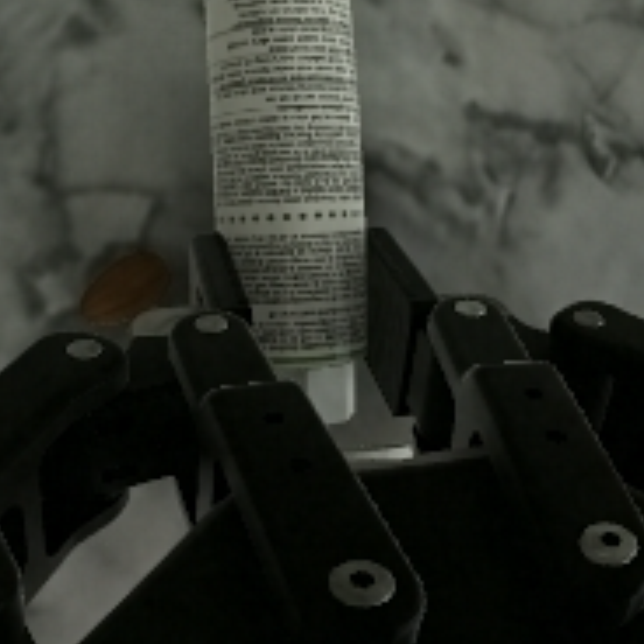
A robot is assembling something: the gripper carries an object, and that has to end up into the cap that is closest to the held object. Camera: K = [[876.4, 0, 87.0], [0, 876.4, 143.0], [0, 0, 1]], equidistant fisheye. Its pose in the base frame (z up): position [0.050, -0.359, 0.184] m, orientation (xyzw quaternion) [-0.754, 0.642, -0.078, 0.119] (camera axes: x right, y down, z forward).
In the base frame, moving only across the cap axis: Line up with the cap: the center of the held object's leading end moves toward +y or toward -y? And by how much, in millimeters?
-y, 8.3 mm
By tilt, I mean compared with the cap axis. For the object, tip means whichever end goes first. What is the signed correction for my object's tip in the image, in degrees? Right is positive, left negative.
3°
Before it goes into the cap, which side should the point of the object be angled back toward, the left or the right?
It should be angled back toward the right.
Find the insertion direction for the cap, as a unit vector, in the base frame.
[-0.98, -0.19, 0.04]
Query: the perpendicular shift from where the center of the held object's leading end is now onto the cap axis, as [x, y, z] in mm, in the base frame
[1.8, -8.3, 3.9]
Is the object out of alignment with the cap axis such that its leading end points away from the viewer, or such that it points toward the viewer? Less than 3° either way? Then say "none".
away
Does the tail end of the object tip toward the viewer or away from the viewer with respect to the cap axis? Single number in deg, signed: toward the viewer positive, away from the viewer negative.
13
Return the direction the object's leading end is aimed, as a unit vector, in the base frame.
[-0.96, -0.19, -0.19]
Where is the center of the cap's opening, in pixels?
(344, 450)
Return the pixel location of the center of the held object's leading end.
(295, 415)
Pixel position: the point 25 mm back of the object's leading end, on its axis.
(293, 288)
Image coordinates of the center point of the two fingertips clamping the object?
(288, 272)
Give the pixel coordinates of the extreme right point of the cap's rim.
(409, 444)
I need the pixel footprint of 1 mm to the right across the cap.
5.2
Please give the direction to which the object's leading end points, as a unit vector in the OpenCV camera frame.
[0.03, 0.99, -0.09]
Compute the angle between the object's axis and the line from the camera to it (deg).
77°
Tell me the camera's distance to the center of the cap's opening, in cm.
17.3 cm
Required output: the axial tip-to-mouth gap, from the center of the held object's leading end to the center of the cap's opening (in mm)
7.7 mm
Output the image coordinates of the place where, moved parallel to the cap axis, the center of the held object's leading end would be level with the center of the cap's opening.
(297, 454)
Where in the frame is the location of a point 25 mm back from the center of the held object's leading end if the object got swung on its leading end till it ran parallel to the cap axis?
(287, 289)
